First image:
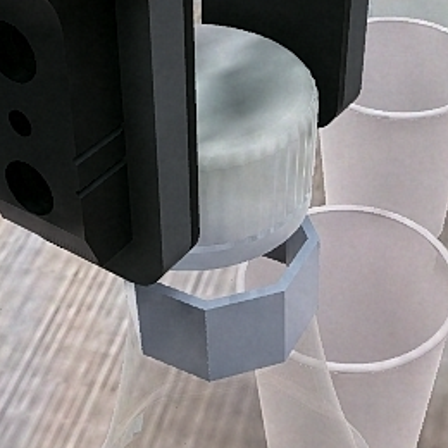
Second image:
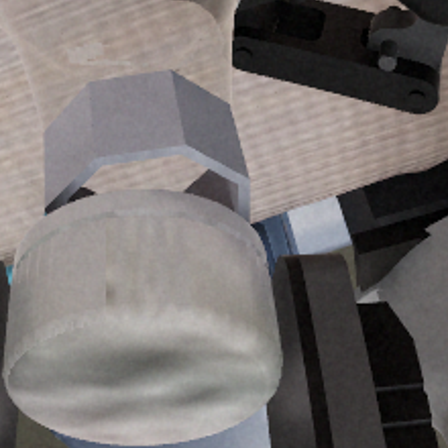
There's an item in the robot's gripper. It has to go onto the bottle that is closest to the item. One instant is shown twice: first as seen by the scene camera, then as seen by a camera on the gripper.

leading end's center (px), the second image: x=140, y=273

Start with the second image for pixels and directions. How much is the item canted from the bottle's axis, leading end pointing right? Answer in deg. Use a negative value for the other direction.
+3.9
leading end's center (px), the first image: x=191, y=190
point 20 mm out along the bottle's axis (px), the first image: x=210, y=110
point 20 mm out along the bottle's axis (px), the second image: x=170, y=366
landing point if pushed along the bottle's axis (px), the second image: x=137, y=249
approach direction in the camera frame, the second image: [-0.03, -0.74, 0.67]
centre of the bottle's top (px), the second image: x=151, y=222
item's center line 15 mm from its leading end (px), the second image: x=142, y=380
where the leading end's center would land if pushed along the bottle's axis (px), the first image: x=193, y=211
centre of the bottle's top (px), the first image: x=217, y=233

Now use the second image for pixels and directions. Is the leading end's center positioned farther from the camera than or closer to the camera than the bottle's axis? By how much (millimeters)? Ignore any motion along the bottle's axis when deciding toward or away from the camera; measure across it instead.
farther, 5 mm

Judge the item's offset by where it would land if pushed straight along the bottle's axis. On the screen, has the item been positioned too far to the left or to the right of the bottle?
It has been positioned too far to the left.

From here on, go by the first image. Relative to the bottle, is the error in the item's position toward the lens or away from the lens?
Away from the lens
